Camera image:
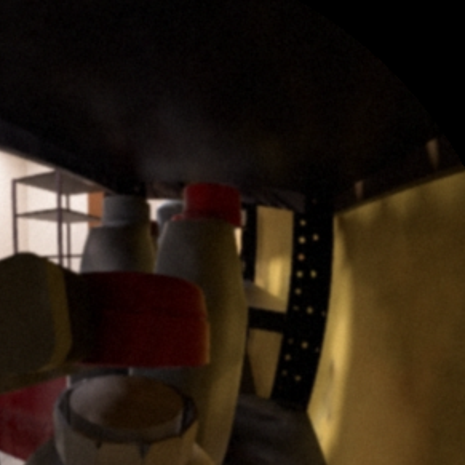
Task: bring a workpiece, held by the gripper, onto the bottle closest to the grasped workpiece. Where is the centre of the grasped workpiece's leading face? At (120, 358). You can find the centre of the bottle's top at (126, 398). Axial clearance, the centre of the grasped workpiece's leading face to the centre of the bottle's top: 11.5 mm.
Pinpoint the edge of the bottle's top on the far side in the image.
(126, 375)

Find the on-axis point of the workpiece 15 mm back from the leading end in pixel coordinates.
(121, 300)

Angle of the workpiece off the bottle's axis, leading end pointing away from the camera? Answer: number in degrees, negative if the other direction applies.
-15

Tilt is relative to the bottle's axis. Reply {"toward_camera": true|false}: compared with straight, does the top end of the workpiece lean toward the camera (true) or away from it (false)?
{"toward_camera": false}

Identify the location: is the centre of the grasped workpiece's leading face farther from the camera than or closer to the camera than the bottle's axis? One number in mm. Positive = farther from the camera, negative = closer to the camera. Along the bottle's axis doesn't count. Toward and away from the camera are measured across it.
-0.5

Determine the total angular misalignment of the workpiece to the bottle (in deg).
15°
